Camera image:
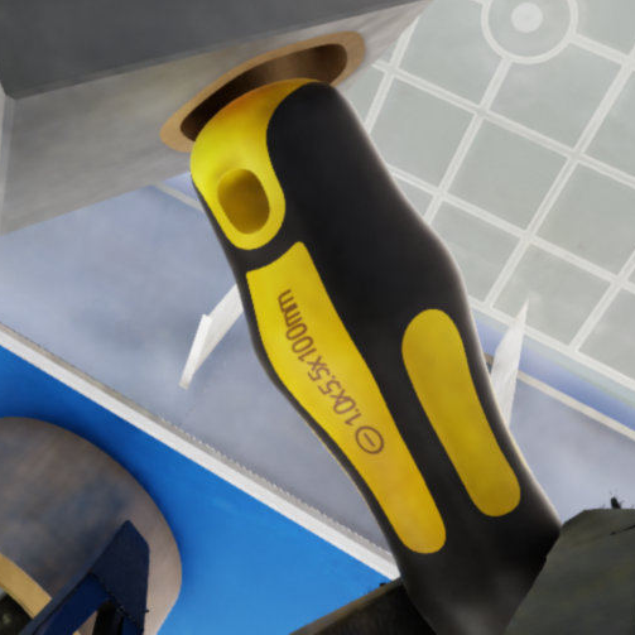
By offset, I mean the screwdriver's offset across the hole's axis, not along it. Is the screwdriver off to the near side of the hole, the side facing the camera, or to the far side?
near
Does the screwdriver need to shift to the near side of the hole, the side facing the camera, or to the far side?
far
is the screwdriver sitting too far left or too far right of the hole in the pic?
too far left
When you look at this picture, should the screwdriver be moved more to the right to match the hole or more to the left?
right
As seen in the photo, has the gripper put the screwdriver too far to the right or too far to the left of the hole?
It has put it too far to the left.
